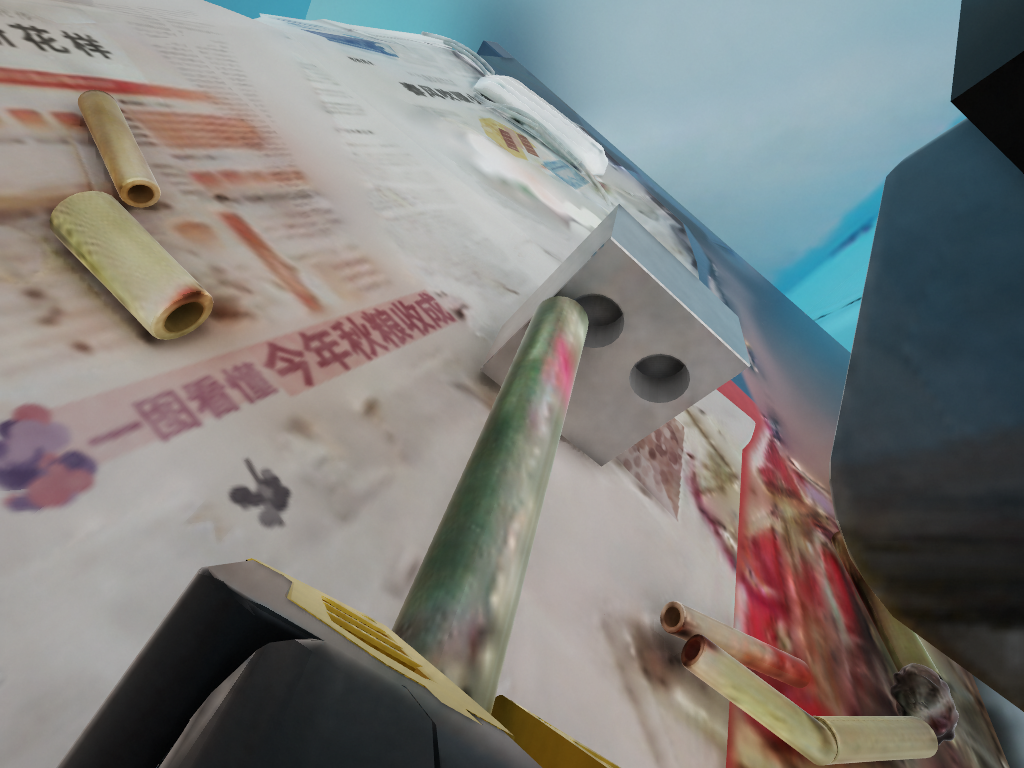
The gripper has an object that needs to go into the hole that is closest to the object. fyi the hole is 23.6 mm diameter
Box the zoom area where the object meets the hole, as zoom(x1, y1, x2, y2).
zoom(510, 250, 690, 430)
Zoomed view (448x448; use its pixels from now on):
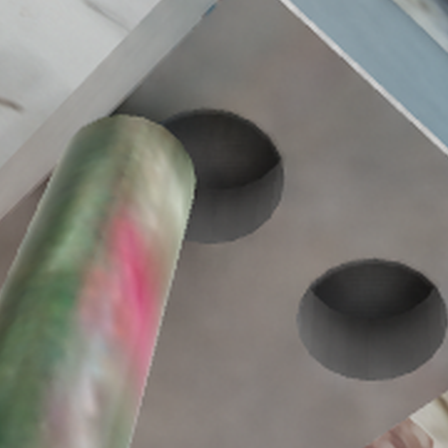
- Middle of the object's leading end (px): (126, 177)
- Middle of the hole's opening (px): (207, 178)
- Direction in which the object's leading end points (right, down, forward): [0.23, -0.54, 0.81]
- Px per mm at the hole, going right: 6.4
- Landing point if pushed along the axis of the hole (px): (127, 172)
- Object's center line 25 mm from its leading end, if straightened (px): (99, 258)
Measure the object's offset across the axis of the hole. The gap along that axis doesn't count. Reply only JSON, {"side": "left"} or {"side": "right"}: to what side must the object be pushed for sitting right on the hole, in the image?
{"side": "right"}
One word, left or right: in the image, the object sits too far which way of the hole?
left
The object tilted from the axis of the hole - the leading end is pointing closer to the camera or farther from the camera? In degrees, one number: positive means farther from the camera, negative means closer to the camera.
1
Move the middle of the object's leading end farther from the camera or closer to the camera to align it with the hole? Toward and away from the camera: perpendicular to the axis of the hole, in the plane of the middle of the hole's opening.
Closer
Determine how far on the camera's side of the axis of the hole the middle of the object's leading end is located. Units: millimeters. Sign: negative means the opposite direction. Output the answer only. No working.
-2.6
